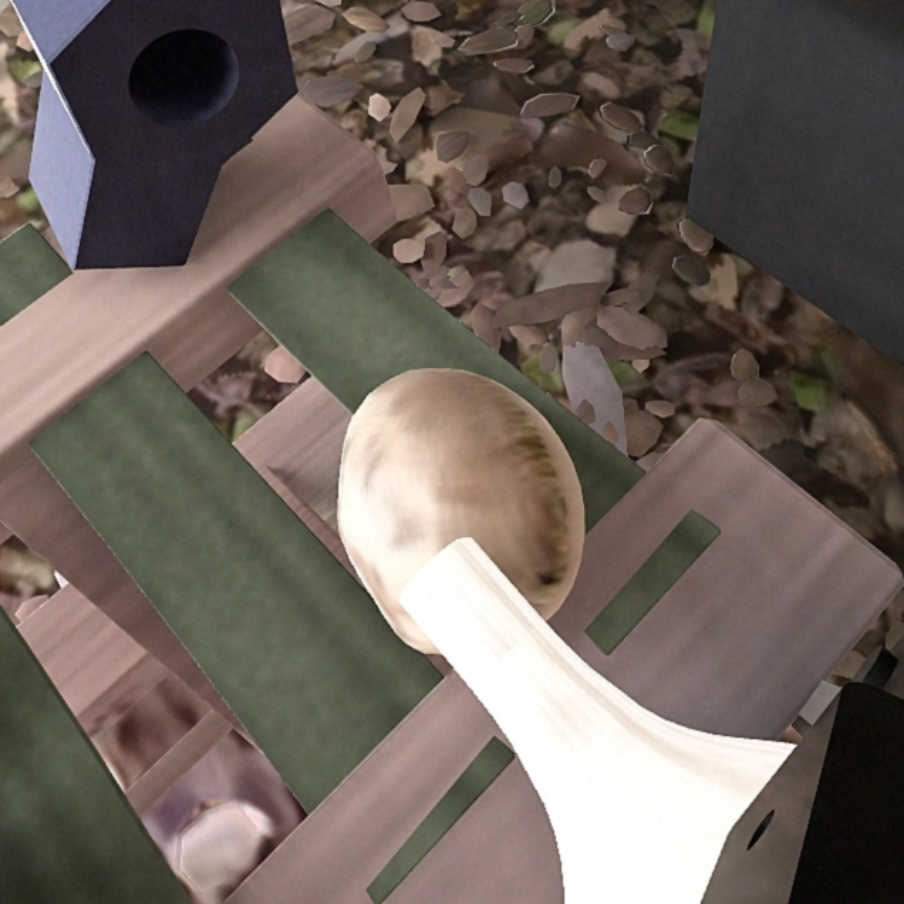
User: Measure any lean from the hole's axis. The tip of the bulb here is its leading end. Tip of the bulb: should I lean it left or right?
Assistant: Right.
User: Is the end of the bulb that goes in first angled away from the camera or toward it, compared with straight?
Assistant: toward
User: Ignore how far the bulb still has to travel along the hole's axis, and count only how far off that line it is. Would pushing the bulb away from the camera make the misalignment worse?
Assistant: No
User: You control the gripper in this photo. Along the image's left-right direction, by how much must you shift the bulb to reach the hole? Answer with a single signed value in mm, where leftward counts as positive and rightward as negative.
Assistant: -7.0 mm
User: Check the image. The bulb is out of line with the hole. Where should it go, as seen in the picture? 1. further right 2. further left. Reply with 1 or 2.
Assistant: 1
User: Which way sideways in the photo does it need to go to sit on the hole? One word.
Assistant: right
